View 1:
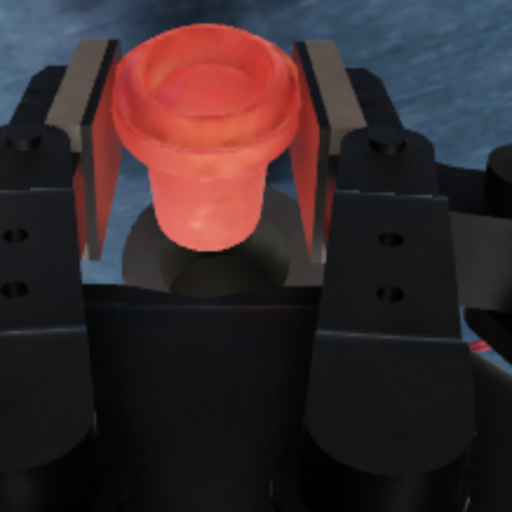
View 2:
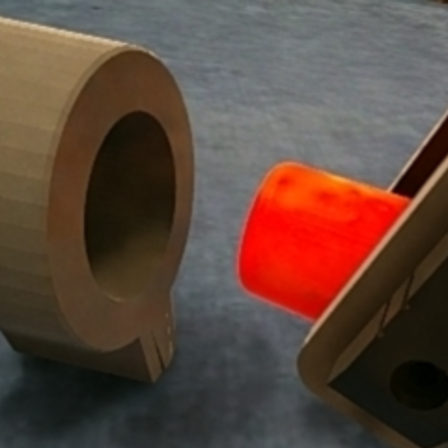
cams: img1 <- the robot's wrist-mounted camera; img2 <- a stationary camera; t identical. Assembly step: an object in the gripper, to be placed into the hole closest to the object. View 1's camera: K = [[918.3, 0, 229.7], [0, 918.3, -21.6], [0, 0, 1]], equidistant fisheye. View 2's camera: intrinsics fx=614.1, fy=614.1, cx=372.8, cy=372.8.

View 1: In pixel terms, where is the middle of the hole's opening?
(224, 259)

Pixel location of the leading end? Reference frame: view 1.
(208, 216)

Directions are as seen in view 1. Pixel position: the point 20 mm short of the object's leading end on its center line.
(207, 139)

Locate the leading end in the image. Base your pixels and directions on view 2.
(258, 224)

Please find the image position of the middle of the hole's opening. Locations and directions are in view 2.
(136, 209)

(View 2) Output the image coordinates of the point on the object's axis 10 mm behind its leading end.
(324, 249)

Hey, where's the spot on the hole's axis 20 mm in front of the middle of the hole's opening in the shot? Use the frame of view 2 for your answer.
(274, 240)

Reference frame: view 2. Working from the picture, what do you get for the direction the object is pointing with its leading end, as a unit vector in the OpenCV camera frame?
[-0.94, -0.34, -0.04]

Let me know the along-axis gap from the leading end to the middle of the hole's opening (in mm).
17 mm

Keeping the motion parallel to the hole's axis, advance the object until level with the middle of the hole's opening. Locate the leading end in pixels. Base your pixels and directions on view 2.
(146, 200)

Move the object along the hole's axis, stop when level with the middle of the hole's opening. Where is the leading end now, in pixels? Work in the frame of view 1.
(209, 260)

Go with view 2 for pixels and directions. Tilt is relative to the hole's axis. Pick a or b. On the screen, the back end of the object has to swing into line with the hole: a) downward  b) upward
b

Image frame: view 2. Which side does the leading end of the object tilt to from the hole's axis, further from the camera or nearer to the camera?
nearer

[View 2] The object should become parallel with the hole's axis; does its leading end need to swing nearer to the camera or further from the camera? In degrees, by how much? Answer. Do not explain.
further, 4 deg

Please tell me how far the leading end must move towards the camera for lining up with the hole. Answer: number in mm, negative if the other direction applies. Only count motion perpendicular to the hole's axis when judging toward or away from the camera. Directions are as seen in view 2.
3

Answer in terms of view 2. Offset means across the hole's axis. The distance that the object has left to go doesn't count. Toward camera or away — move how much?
3 mm toward the camera.

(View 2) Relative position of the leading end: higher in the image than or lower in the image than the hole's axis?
higher
